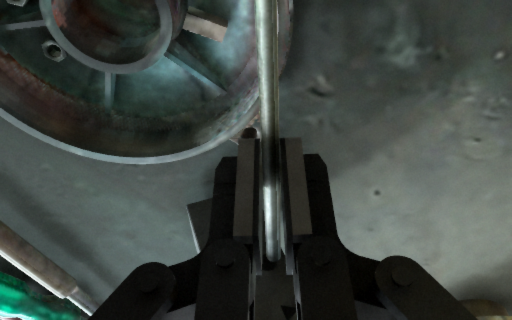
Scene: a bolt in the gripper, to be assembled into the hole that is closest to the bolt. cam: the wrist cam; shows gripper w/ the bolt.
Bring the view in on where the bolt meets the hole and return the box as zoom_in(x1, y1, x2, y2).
zoom_in(220, 210, 320, 310)
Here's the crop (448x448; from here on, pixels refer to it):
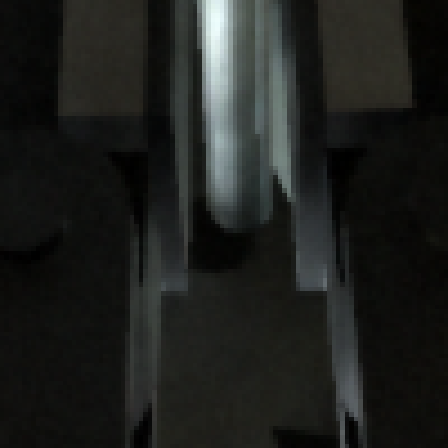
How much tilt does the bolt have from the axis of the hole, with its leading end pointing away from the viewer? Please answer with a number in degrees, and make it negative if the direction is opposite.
-1
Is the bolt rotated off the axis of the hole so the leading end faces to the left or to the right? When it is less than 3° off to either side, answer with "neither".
neither
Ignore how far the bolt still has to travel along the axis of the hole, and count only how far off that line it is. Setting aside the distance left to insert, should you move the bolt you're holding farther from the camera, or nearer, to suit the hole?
Nearer
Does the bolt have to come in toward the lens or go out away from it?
in
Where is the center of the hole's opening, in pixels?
(213, 233)
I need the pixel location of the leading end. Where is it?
(240, 205)
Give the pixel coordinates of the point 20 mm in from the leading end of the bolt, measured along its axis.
(235, 56)
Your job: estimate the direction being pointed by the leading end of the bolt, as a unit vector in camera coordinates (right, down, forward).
[0.05, 0.76, 0.64]
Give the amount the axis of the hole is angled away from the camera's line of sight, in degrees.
36°
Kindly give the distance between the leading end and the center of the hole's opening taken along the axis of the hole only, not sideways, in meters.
0.0017 m
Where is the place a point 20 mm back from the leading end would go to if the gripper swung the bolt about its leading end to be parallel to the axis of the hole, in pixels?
(234, 59)
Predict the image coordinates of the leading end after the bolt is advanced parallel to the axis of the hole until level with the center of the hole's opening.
(241, 217)
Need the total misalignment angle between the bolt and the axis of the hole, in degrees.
1°
